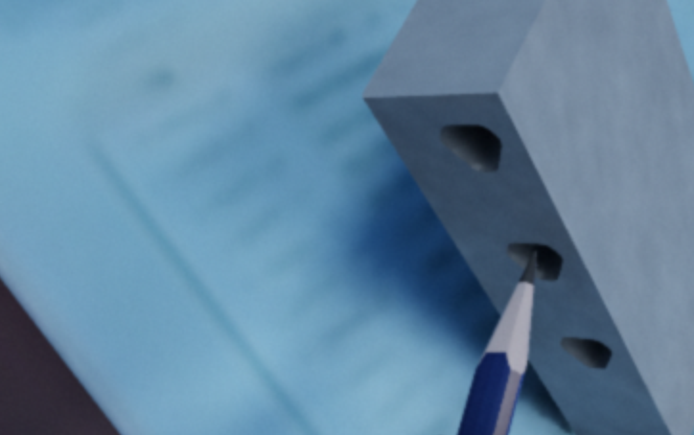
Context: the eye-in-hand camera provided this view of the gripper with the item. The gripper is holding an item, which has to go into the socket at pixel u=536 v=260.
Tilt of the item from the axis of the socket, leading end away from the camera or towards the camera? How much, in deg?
1° towards
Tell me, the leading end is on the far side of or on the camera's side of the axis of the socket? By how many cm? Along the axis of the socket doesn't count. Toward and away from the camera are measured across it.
0.89 cm to the camera's side
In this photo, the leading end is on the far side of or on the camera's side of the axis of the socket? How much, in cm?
0.89 cm to the camera's side
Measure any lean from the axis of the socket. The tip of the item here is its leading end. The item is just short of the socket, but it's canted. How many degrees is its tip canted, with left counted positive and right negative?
+8°
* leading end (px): (535, 251)
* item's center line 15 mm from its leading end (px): (511, 340)
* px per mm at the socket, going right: 6.4
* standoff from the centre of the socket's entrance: 0.43 cm
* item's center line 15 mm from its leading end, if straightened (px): (497, 334)
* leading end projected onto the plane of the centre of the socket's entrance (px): (545, 229)
